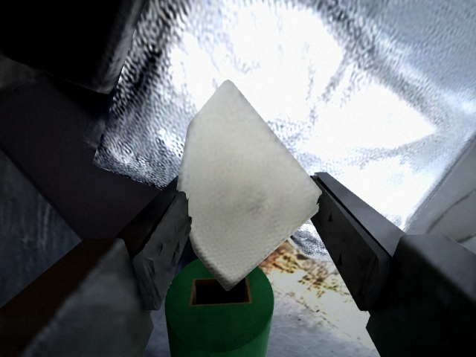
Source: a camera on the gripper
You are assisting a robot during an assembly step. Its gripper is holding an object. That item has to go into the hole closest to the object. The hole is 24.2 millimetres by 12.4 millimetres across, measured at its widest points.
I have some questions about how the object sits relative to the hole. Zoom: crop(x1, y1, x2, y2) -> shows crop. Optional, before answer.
crop(90, 90, 350, 350)
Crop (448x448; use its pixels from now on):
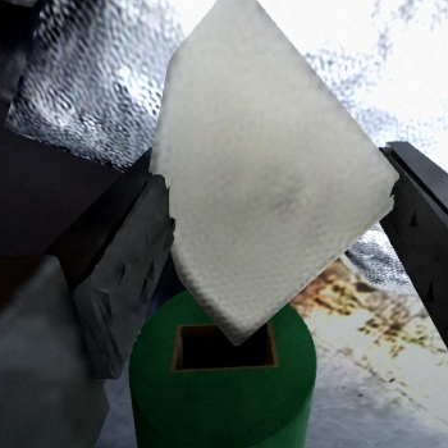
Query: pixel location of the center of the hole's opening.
(225, 344)
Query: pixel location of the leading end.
(238, 325)
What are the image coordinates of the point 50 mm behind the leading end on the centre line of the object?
(247, 143)
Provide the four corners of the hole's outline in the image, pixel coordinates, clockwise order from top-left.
(181, 326), (268, 323), (274, 364), (175, 370)
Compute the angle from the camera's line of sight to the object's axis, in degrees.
38°
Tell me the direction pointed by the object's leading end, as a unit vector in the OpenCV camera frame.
[-0.05, 0.91, 0.40]
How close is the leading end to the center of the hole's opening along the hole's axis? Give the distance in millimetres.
7.3 mm
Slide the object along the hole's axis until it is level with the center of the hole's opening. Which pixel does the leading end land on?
(237, 346)
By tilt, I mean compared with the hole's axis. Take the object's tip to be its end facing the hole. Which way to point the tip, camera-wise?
Toward the camera.
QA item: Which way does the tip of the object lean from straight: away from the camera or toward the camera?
The tip leans 3° away from the camera.
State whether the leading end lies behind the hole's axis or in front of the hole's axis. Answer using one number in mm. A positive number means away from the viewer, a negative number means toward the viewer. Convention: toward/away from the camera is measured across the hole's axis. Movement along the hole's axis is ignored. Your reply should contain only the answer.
-0.4
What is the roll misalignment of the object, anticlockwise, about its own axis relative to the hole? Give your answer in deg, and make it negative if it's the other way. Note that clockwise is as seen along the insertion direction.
-7
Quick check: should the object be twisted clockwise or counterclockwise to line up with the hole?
counterclockwise
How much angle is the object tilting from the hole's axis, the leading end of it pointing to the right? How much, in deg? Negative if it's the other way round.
0
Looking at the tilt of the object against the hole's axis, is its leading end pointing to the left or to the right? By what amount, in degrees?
0°
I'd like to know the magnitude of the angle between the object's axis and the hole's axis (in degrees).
3°
